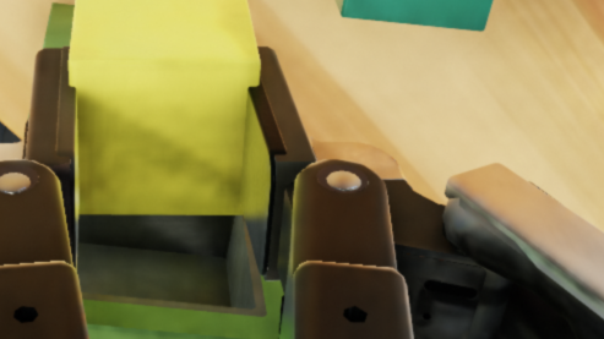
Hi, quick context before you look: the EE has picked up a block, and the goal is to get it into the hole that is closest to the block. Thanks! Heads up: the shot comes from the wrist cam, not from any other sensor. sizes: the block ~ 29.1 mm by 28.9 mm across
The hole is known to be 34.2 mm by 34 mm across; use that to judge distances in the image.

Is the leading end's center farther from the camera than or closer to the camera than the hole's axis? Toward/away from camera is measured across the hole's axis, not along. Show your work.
Leading end at (159, 167), hole at (150, 237)
Gap along the axis ≈ 8.1 mm
Pushed straight in, it lands at (153, 204)
Its miss has a component of 32.9 px farther from the camera
Scale that way ≈ 3.13 px/mm
Offset = 32.9 / 3.13 = 10.5 mm
Answer: farther
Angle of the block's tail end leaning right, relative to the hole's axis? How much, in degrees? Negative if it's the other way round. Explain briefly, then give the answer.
Leading end at (159, 167)
20 mm back along its center line: (161, 69)
If it were straight, that would be at (175, 66)
The difference has a component of 13.0 px left
At about 5.96 px/mm, that's 13.0 / 5.96 = 2.2 mm
Its tail end leans asin(2.2 / 20) = 6° that way, so its leading end points right
Answer: -6
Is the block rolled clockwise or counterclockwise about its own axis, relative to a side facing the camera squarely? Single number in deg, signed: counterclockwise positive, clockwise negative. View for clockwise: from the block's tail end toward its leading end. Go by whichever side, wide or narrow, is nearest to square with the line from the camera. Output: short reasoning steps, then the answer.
Across its leading end, its midline runs from (77, 167) to (240, 167)
Square to the camera, that would run from (77, 165) to (240, 169)
So it's rolled about 2° counterclockwise
Answer: 2
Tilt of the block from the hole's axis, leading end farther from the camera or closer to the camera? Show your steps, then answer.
If it were straight, the block would be seen about 59° from end-on
It's seen about 55° from end-on
Its tail end leans 59 - 55 = 4° closer to the camera, so its leading end points farther from the camera
Answer: farther
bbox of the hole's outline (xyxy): [43, 175, 256, 309]
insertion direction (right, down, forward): [-0.13, 0.84, 0.52]
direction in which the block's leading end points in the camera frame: [-0.02, 0.81, 0.58]
